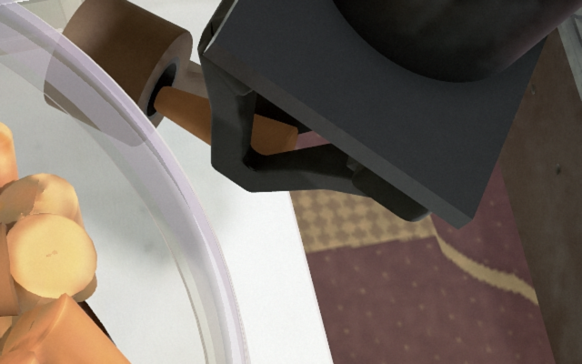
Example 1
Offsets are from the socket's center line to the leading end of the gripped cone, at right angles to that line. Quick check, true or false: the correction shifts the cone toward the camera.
False

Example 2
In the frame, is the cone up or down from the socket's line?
It's down from the line in the frame.

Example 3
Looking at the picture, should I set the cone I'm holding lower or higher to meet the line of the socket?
higher

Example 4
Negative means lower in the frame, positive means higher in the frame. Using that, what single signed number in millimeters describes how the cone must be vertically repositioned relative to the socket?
+2 mm
